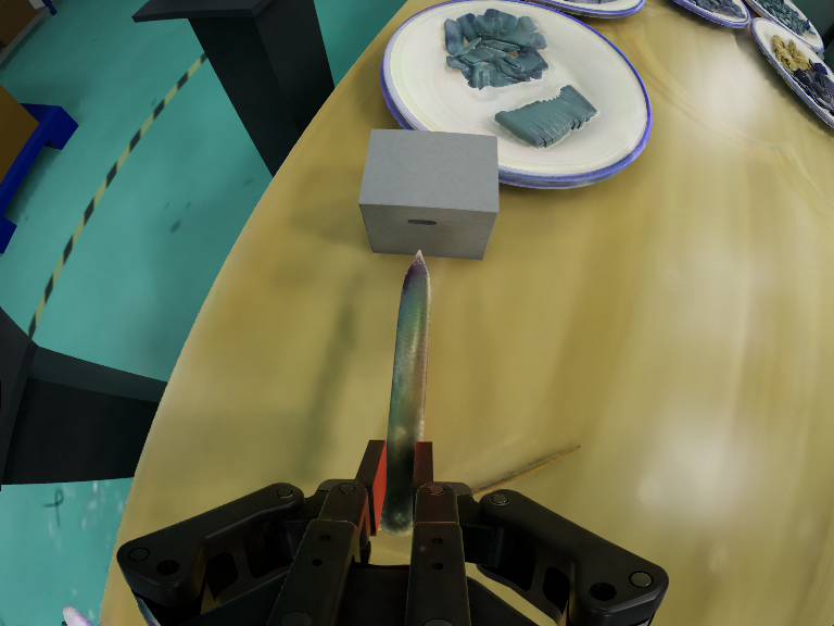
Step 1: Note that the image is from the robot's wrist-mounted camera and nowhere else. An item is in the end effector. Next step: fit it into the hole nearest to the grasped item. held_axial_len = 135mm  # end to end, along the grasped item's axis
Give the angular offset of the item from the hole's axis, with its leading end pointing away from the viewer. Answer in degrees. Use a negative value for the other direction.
9
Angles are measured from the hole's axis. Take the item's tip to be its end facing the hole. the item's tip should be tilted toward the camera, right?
yes
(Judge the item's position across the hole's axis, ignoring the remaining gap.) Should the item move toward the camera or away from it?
toward
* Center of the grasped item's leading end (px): (419, 249)
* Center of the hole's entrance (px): (421, 222)
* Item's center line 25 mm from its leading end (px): (415, 293)
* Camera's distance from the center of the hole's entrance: 20.7 cm
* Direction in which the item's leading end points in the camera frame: [0.07, -0.91, 0.41]
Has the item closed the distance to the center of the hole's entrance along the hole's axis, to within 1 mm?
No
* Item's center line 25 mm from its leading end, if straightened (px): (415, 296)
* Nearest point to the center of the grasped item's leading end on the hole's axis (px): (419, 245)
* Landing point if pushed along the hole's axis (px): (421, 227)
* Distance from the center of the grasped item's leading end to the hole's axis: 5.3 mm
